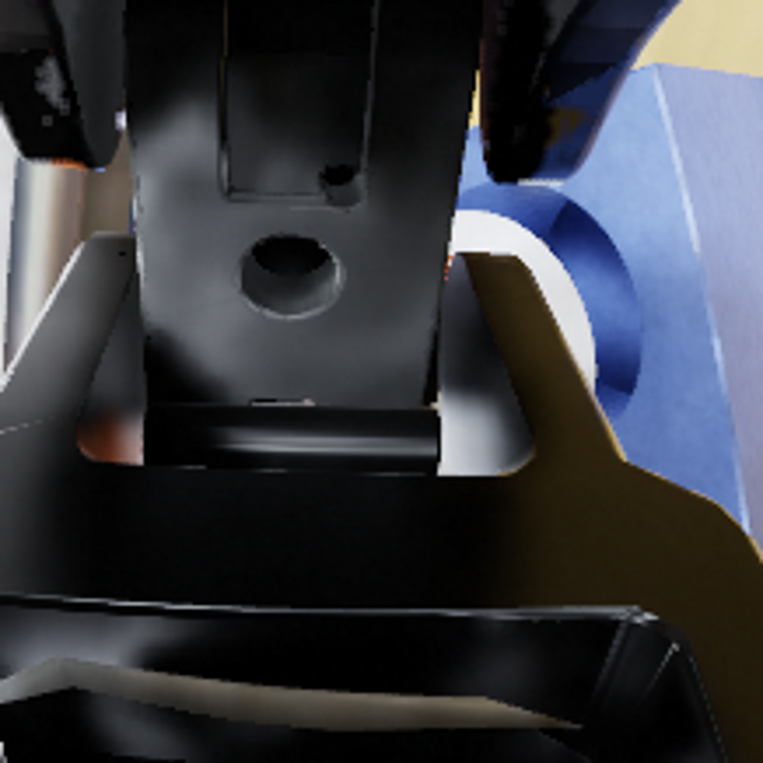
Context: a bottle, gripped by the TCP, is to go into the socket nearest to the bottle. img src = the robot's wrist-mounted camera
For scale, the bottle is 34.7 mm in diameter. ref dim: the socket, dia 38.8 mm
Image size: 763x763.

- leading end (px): (484, 349)
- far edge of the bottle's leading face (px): (398, 376)
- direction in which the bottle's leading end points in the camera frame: [0.76, -0.16, 0.63]
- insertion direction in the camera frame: [0.71, -0.16, 0.68]
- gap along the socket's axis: 10 mm
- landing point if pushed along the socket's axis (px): (528, 334)
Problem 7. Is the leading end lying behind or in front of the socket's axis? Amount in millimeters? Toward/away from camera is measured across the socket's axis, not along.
2 mm in front
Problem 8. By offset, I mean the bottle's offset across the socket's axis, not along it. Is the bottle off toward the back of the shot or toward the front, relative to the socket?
Toward the front
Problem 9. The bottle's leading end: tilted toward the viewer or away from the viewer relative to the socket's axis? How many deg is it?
4 degrees toward
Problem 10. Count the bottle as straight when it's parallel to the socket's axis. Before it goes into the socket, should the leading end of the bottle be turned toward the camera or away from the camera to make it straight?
away
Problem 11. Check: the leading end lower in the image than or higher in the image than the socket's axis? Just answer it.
lower
